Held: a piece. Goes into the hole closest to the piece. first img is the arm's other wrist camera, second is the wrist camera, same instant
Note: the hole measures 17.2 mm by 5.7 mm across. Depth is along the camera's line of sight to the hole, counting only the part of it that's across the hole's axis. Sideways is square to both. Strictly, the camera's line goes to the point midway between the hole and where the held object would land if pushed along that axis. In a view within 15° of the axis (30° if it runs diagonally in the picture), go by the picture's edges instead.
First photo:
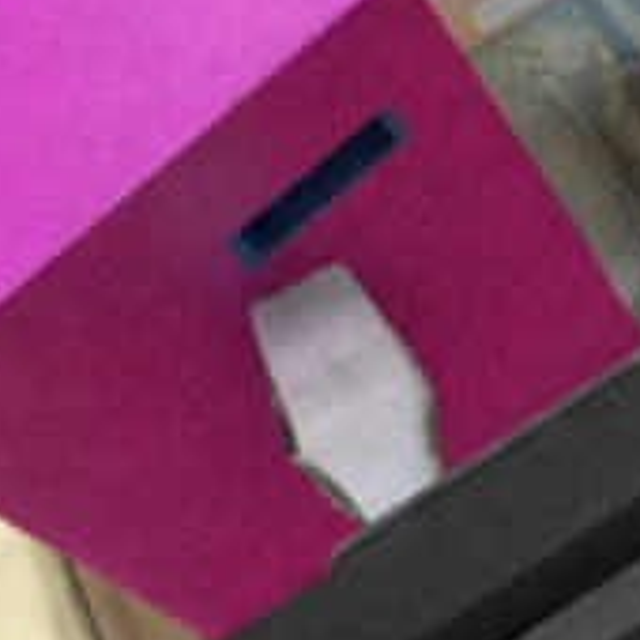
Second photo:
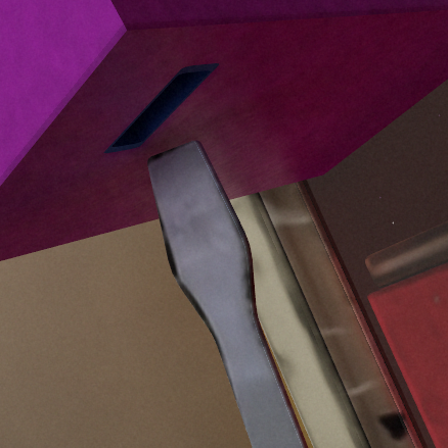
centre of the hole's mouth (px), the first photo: (318, 187)
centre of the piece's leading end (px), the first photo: (292, 279)
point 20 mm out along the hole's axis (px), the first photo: (437, 332)
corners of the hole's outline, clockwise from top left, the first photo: (235, 234), (377, 113), (398, 141), (260, 259)
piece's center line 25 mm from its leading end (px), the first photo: (400, 492)
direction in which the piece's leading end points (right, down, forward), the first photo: [-0.41, -0.62, 0.67]
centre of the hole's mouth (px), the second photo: (159, 110)
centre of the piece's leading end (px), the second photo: (169, 145)
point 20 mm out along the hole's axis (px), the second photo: (231, 245)
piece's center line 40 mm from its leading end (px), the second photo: (273, 427)
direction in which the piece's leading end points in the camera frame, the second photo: [-0.34, -0.92, 0.22]
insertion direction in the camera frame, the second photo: [-0.45, -0.84, 0.29]
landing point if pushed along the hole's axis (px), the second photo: (164, 135)
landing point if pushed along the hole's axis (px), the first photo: (282, 267)
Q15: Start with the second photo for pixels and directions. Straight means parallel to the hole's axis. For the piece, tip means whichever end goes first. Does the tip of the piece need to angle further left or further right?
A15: Further left
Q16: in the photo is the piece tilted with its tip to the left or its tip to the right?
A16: right
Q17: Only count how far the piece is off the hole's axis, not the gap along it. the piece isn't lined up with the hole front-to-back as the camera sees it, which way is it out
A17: back, away from the camera
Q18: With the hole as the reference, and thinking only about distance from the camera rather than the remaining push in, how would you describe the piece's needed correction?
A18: Closer to the camera
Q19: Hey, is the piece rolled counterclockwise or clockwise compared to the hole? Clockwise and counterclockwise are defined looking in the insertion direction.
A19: clockwise
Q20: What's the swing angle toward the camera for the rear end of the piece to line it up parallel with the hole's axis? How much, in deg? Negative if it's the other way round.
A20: +4
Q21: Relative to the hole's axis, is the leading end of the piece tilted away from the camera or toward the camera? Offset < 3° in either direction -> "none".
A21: toward
